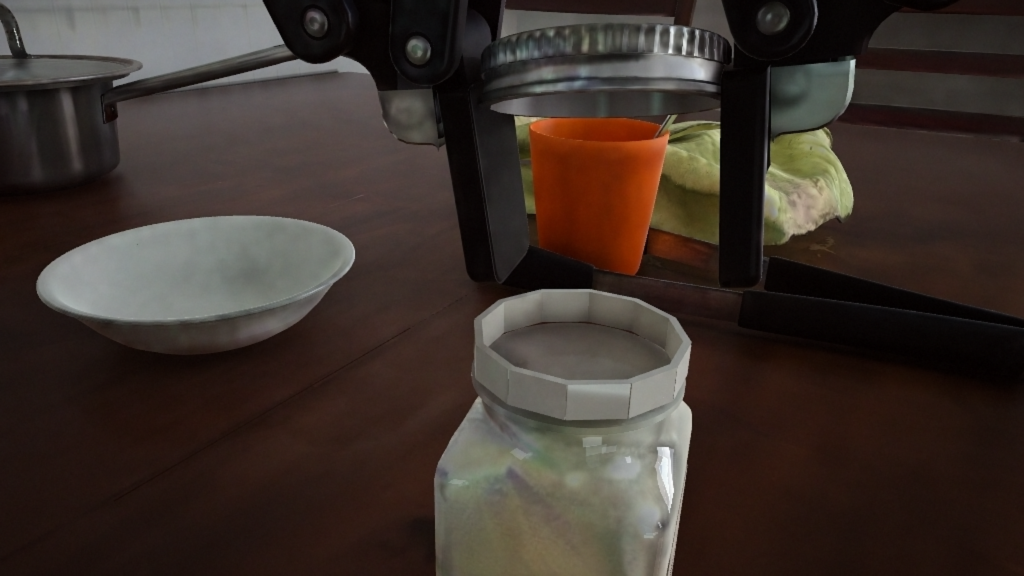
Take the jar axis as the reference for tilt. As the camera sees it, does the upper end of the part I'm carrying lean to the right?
No
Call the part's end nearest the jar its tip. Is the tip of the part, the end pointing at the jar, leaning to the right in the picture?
Yes
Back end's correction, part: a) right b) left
a
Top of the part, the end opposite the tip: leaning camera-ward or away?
Away
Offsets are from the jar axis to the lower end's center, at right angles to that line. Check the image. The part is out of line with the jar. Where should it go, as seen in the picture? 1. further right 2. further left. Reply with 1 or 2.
2
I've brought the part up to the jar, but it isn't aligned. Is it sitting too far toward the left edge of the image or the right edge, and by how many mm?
The right edge, 1.4 mm
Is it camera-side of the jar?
No.
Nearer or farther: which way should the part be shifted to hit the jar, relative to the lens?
Nearer
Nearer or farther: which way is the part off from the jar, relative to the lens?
Farther
